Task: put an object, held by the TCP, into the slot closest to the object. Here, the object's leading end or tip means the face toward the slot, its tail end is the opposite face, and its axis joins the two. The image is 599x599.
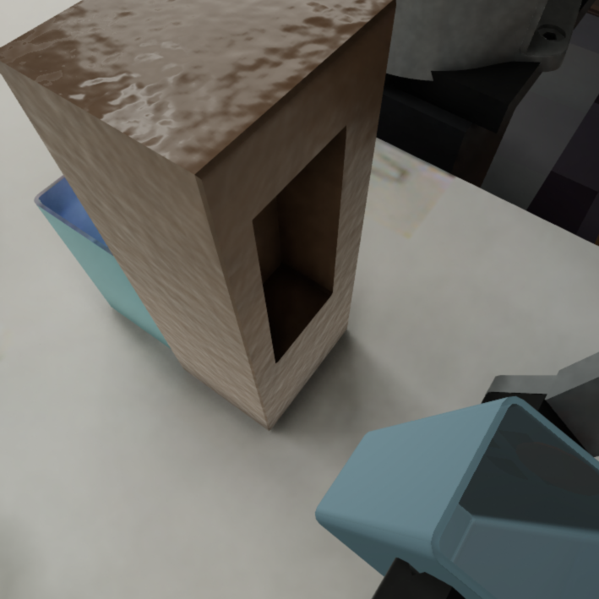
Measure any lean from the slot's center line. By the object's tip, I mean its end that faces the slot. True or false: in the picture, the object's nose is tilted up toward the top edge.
True
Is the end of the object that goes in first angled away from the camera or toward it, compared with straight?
toward
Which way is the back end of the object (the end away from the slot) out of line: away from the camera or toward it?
Away from the camera
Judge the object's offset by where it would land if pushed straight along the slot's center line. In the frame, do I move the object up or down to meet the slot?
up
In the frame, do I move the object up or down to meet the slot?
up
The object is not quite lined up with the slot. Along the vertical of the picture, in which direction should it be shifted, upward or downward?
Upward
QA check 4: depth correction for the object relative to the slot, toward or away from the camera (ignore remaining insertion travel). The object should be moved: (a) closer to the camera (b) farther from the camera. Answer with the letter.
b
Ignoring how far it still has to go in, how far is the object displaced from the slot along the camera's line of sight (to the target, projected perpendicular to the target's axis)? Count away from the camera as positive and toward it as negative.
-3.9 mm
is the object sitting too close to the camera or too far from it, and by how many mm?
too close to the camera, 3.9 mm
